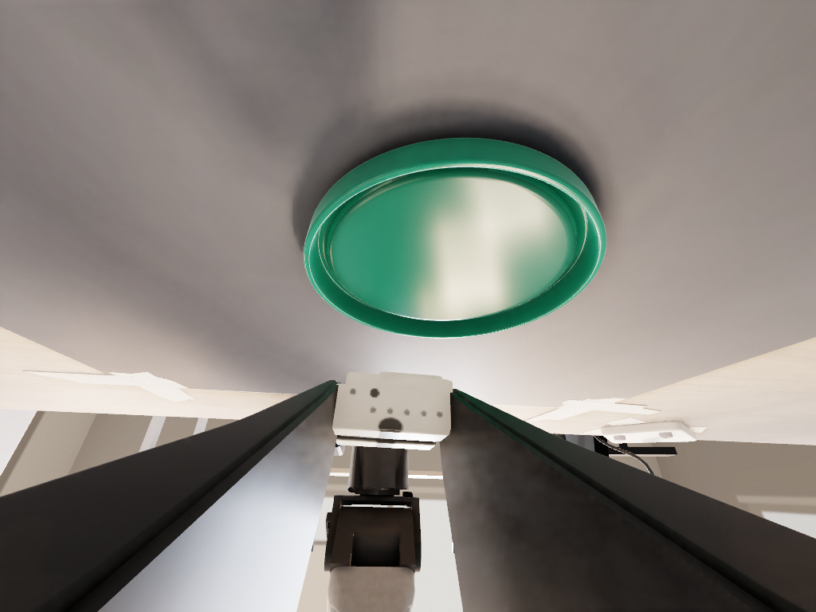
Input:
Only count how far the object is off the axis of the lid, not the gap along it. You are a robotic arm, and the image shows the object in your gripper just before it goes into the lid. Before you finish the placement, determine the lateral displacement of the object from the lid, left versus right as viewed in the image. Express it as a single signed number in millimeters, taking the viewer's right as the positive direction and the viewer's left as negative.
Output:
-14.5 mm
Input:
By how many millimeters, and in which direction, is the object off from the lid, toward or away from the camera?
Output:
9.7 mm toward the camera
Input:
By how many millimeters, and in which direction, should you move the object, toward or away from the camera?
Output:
9.7 mm away from the camera
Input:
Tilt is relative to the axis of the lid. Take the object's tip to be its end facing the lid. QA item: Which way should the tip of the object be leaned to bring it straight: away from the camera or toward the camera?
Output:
The tip should be leaned 2° toward the camera.
